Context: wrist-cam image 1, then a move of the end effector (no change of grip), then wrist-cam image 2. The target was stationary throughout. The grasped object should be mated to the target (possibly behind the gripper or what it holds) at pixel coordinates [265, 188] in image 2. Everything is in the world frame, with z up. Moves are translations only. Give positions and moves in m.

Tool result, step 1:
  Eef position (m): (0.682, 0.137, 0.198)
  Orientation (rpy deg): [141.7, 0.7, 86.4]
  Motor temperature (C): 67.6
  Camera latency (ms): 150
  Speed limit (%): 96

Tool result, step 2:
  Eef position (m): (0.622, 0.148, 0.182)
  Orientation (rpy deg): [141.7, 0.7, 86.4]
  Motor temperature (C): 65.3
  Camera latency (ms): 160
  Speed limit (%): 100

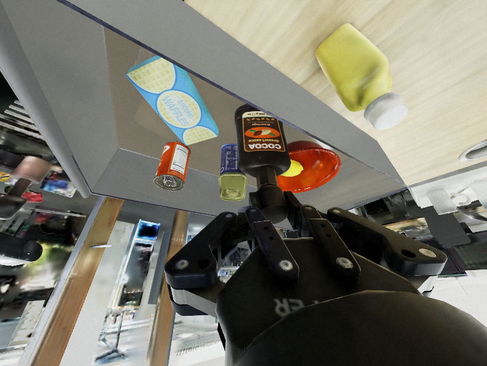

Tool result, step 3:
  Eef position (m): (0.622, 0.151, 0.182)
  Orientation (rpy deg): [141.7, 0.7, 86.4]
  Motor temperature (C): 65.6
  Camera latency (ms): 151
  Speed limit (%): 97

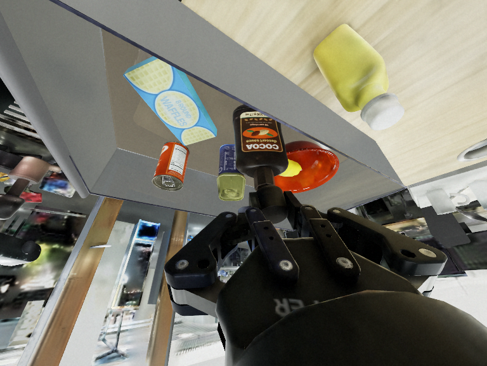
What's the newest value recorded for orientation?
[141.7, 0.7, 86.4]
